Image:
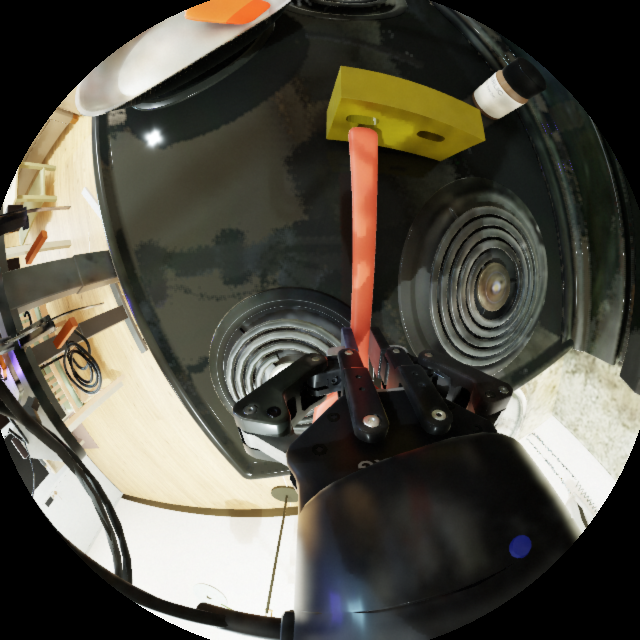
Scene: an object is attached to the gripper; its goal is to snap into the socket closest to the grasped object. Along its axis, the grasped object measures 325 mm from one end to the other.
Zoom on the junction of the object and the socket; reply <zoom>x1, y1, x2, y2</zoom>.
<zoom>270, 90, 430, 250</zoom>
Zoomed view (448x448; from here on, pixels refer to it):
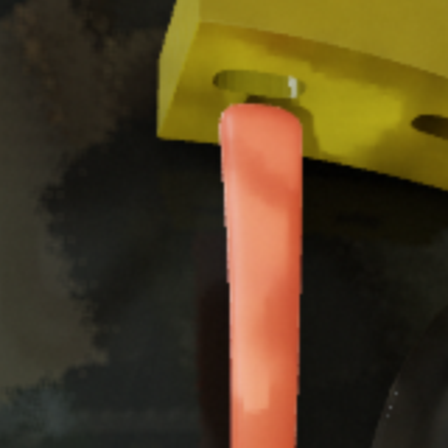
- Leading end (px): [260, 108]
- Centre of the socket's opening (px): [259, 83]
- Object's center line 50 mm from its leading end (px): [264, 292]
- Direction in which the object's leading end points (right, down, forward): [0.00, -0.94, -0.34]
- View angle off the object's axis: 63°
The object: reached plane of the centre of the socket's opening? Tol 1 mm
No
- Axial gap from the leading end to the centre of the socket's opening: 9.3 mm
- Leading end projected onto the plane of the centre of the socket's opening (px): [259, 79]
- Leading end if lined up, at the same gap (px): [260, 112]
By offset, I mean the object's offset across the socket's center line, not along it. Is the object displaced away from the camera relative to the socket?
No
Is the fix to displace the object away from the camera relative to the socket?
Yes
